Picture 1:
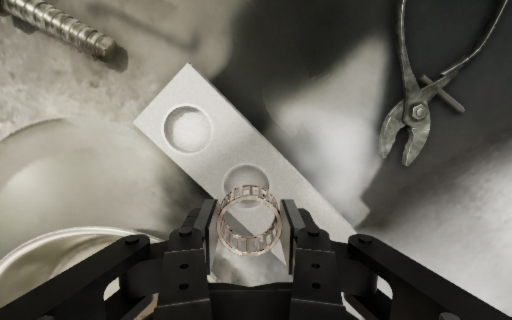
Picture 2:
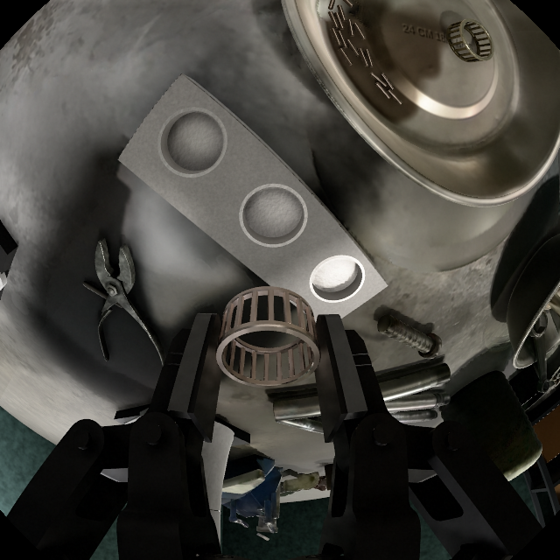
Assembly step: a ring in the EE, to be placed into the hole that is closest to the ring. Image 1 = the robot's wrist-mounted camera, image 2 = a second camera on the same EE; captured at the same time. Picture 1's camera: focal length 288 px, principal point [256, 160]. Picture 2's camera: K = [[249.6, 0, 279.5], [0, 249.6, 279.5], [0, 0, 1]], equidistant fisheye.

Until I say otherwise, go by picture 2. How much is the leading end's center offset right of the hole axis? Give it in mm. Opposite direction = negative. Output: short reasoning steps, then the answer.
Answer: Leading end at [268, 322], hole at [273, 216]
Gap along the axis ≈ 79.8 mm
Pushed straight in, it lands at [267, 232]
Its miss has a component of 6.1 px left
Scale that way ≈ 1.61 px/mm
Offset = 6.1 / 1.61 = 3.8 mm
Final answer: -3.8

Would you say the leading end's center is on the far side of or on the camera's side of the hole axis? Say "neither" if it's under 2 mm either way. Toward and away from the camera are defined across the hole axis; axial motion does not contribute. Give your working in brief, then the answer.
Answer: Picture 2: leading end at [268, 322], hole at [273, 216]
Picture 1: leading end at [249, 212], hole at [246, 186]
Let g be the gap along the axis, d the offset away from picture 2's camera, and s the offset to the right in picture 2
s ≈ -3.8 mm
In picture 2 it looks 37.4 mm out along the axis: 0.35 g + 0.94 d + 0.03 s = 37.4
In picture 1 it looks 14.4 mm out along the axis: 0.31 g - 0.95 d + 0.1 s = 14.4
Solving: g = 79.4 mm, d = 10.3 mm
Final answer: Far side

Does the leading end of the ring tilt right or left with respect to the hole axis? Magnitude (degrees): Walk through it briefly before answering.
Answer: Leading end at [268, 322]
10 mm back along its center line: [268, 343]
If it were straight, that would be at [268, 343]
The difference has a component of 0.5 px left
At about 2.98 px/mm, that's 0.5 / 2.98 = 0.2 mm
Its back end leans asin(0.2 / 10) = 1° that way, so its leading end points right
Final answer: Right, 1 degree

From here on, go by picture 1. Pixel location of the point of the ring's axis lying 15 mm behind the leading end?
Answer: [249, 224]

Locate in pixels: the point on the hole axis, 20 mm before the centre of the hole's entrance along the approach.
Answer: [246, 194]

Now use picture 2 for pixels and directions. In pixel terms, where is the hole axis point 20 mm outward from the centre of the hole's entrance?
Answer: [274, 229]

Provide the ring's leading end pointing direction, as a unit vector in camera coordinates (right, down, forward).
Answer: [-0.03, -0.57, 0.82]

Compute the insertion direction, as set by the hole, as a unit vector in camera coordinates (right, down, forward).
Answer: [-0.04, -0.57, 0.82]

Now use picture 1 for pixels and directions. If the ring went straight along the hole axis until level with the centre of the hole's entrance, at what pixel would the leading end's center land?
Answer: [250, 174]
